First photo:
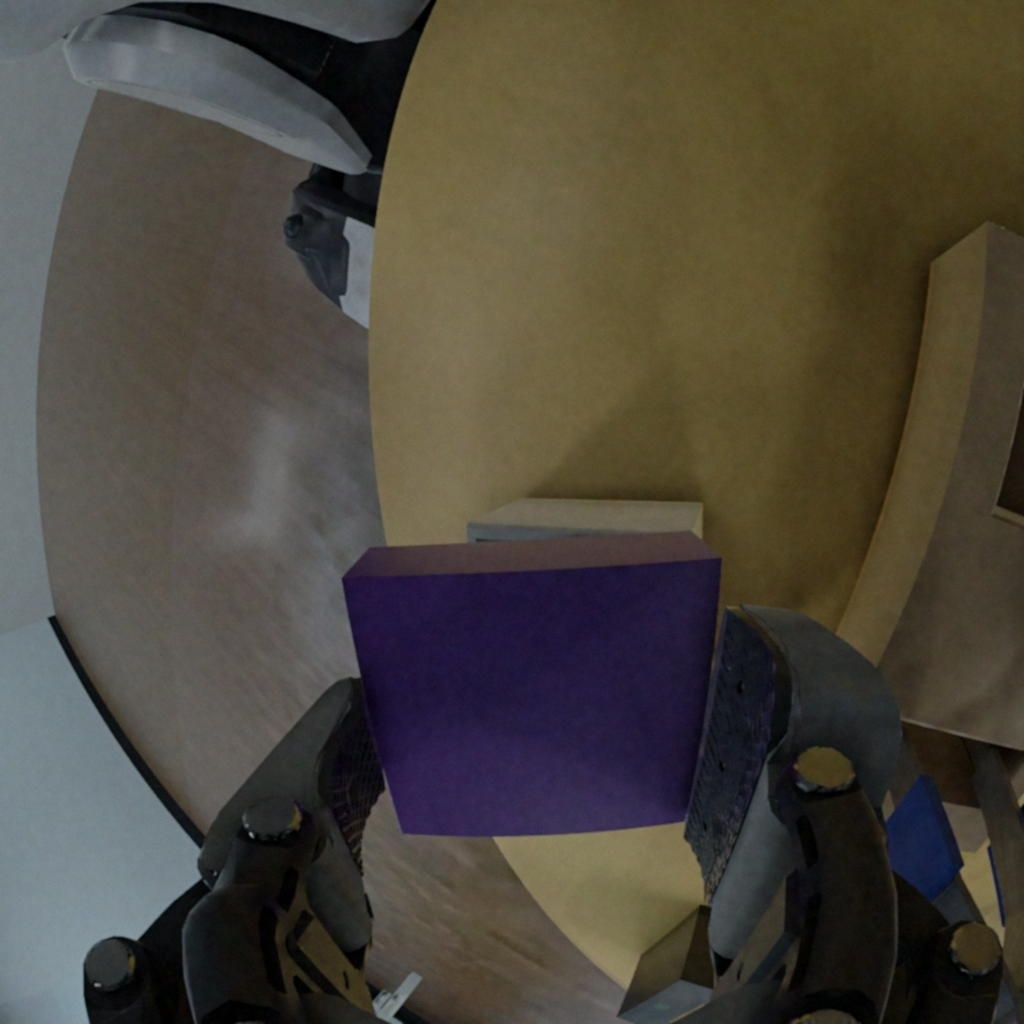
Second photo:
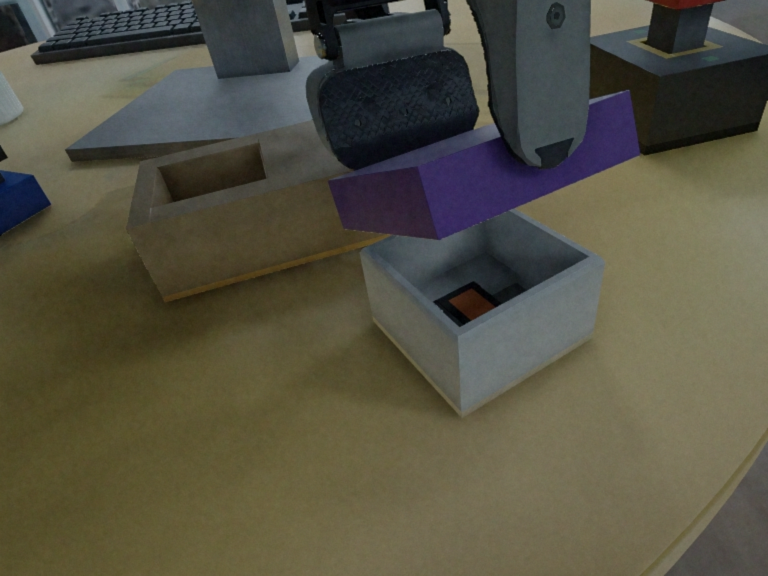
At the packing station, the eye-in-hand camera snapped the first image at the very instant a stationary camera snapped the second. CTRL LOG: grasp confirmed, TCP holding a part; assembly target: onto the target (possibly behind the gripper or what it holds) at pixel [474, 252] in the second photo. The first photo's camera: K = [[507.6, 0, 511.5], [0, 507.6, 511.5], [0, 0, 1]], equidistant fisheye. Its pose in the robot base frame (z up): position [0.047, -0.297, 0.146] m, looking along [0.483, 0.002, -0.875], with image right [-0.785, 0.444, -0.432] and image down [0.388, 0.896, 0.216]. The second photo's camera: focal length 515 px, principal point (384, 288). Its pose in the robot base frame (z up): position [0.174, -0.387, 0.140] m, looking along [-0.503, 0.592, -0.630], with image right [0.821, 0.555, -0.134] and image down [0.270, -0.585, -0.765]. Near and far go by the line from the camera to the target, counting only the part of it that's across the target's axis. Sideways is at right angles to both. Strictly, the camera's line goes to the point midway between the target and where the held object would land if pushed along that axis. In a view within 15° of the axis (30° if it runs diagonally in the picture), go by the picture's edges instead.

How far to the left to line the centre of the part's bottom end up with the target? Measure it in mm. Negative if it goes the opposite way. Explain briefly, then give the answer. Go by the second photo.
Leading end at (474, 197), target at (474, 252)
Gap along the axis ≈ 21.2 mm
Pushed straight on, it lands at (475, 252)
Its miss has a component of 1.5 px to the right
Scale that way ≈ 3.04 px/mm
Offset = 1.5 / 3.04 = 0.5 mm
Final answer: 0.5
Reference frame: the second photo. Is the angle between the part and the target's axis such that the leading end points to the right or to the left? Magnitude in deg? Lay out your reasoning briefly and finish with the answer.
Leading end at (474, 197)
10 mm back along its center line: (466, 165)
If it were straight, that would be at (473, 167)
The difference has a component of 7.5 px to the left
At about 3.39 px/mm, that's 7.5 / 3.39 = 2.2 mm
Its tail end leans asin(2.2 / 10) = 13° that way, so its leading end points to the right
Final answer: 13 deg right
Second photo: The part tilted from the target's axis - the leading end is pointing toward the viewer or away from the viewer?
toward
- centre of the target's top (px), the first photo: (571, 639)
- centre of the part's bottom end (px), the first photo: (537, 681)
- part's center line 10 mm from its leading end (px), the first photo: (538, 707)
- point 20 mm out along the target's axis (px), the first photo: (541, 677)
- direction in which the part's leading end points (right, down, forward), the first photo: [0.03, -0.24, 0.97]
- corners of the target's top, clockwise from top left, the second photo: (359, 248), (486, 190), (605, 257), (457, 339)
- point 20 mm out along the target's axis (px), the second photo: (472, 200)
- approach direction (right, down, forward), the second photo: [0.13, 0.76, 0.63]
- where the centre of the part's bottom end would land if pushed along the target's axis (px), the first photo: (569, 640)
